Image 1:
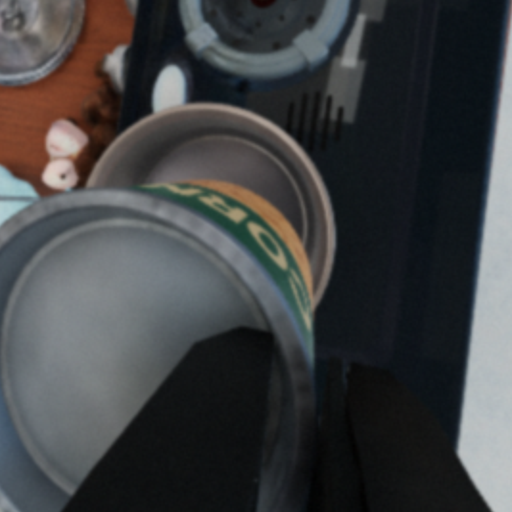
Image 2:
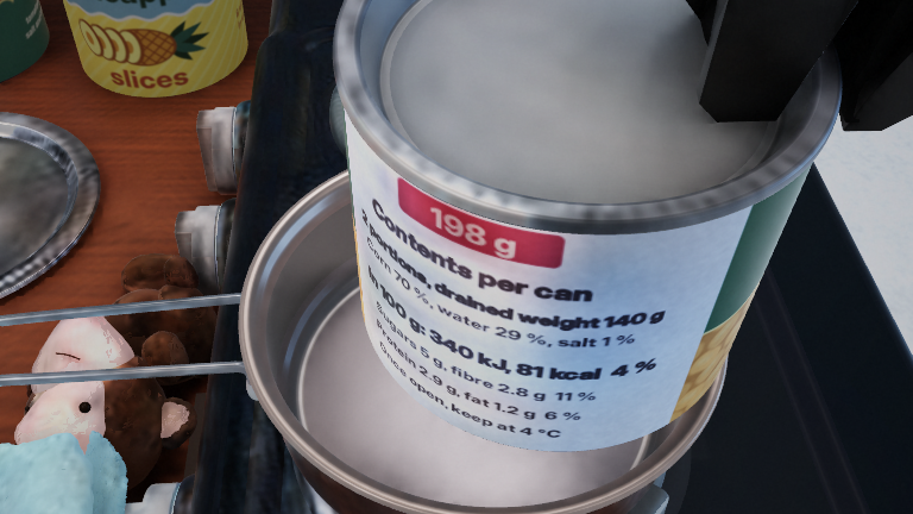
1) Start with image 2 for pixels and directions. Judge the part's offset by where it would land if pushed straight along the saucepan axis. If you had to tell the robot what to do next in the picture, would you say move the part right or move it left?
I'd say move it left.

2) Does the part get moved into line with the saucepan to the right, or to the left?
left

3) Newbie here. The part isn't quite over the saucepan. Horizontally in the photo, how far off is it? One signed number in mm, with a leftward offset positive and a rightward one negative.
-10.9 mm

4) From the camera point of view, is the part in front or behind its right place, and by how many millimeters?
In front, 9.9 mm

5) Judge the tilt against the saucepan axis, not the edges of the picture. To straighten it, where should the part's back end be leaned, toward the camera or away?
It should be leaned away from the camera.
